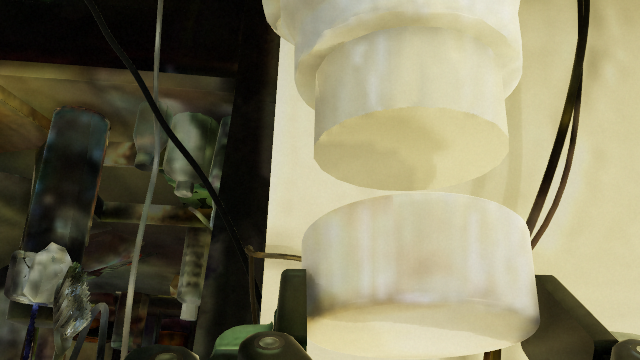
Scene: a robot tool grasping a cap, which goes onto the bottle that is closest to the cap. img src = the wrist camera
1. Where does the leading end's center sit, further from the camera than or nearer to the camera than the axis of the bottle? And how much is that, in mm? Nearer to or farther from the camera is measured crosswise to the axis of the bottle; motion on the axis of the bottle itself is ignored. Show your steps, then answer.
Leading end at (412, 239), bottle at (409, 155)
Gap along the axis ≈ 23.8 mm
Pushed straight on, it lands at (409, 162)
Its miss has a component of 6.9 px further from the camera
Scale that way ≈ 1.45 px/mm
Offset = 6.9 / 1.45 = 4.8 mm
So: 4.8 mm further
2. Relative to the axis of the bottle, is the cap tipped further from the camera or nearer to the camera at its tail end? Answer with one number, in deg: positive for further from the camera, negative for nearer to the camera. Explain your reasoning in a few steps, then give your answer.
Leading end at (412, 239)
20 mm back along its center line: (416, 310)
If it were straight, that would be at (415, 311)
The difference has a component of 1.3 px nearer to the camera
At about 0.73 px/mm, that's 1.3 / 0.73 = 1.8 mm
Its tail end leans asin(1.8 / 20) = 5° that way, so its leading end points further from the camera
So: -5
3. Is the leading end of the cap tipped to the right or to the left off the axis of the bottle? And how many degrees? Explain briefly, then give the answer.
Leading end at (412, 239)
20 mm back along its center line: (416, 310)
If it were straight, that would be at (415, 311)
The difference has a component of 1.4 px to the right
At about 3.82 px/mm, that's 1.4 / 3.82 = 0.4 mm
Its tail end leans asin(0.4 / 20) = 1° that way, so its leading end points to the left
So: 1° left
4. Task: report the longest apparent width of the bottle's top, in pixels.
195
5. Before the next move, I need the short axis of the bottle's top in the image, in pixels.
83
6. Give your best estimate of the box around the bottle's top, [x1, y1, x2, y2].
[313, 107, 508, 191]
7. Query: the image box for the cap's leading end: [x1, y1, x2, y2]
[302, 189, 527, 276]
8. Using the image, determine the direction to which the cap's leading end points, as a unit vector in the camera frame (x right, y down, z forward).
[0.01, -0.88, 0.47]
